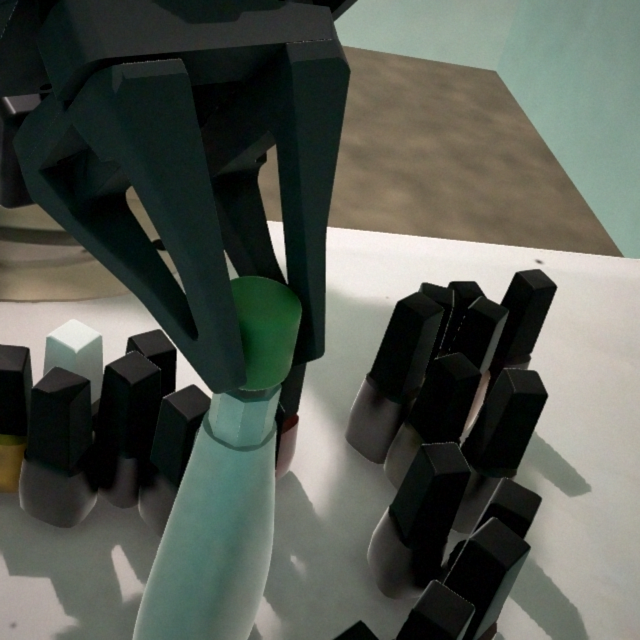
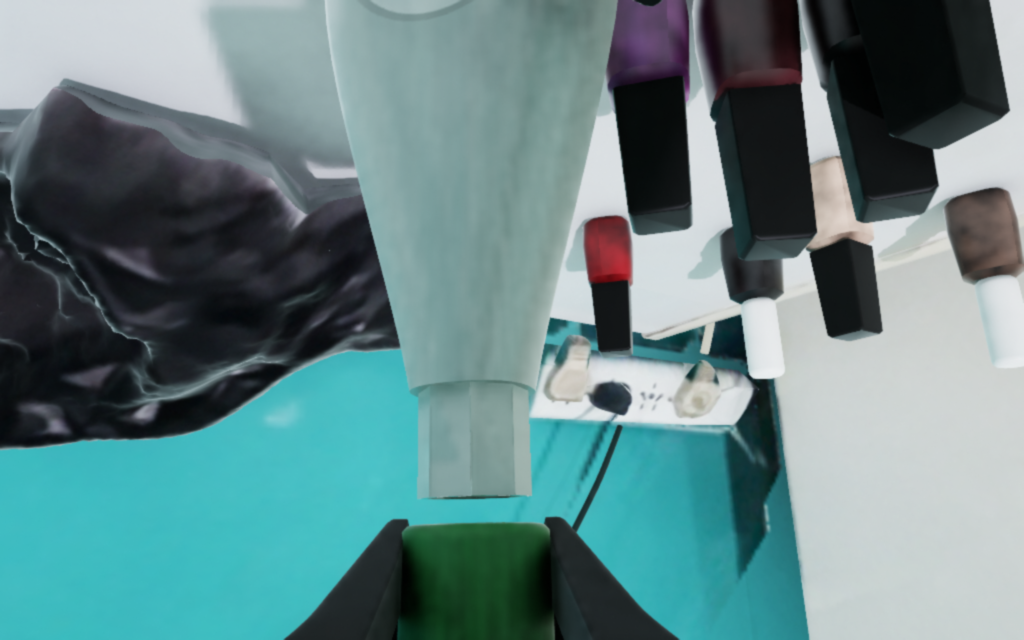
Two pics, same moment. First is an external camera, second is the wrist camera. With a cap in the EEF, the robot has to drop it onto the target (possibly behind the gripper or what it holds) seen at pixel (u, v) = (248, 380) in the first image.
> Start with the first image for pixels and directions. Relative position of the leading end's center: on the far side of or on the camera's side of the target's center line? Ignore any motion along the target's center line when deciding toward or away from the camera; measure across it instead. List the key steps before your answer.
The first image: leading end at [247, 364], target at [248, 380]
The second image: leading end at [476, 524], target at [474, 497]
Let g be the gap along the axis, d the offset away from the first image's camera, and s the offset to the right in the first image
s ≈ -1.1 mm
In the first image it looks 4.0 mm out along the axis: 0.75 g + 0.66 d = 4.0
In the second image it looks 4.0 mm out along the axis: 1.0 g - 0.02 d + 0.02 s = 4.0
Solving: g = 4.1 mm, d = 1.5 mm
Answer: far side
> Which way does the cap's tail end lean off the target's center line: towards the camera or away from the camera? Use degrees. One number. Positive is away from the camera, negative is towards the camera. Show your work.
Leading end at [247, 364]
20 mm back along its center line: [257, 305]
If it were straight, that would be at [259, 306]
The difference has a component of 0.7 px away from the camera
At about 2.33 px/mm, that's 0.7 / 2.33 = 0.3 mm
Its tail end leans asin(0.3 / 20) = 1° that way, so its leading end points towards the camera
Answer: 1
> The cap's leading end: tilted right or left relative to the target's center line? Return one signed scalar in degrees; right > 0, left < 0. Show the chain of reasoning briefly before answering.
Leading end at [247, 364]
20 mm back along its center line: [257, 305]
If it were straight, that would be at [259, 306]
The difference has a component of 2.0 px left
At about 3.93 px/mm, that's 2.0 / 3.93 = 0.5 mm
Its tail end leans asin(0.5 / 20) = 1° that way, so its leading end points right
Answer: 1
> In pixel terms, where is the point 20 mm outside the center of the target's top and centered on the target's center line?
[260, 323]
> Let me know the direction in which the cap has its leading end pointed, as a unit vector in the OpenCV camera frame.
[-0.17, 0.79, 0.59]
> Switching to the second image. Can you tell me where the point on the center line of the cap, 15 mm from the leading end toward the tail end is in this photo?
[476, 630]
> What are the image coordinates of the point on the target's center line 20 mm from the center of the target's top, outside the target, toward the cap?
[476, 635]
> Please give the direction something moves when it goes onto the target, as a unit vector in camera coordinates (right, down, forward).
[-0.03, -0.96, 0.28]
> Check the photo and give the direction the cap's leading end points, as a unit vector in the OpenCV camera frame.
[-0.02, -0.95, 0.31]
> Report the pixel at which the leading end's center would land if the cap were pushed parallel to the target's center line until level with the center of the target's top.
[475, 497]
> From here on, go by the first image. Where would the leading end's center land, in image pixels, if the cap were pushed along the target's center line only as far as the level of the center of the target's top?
[245, 375]
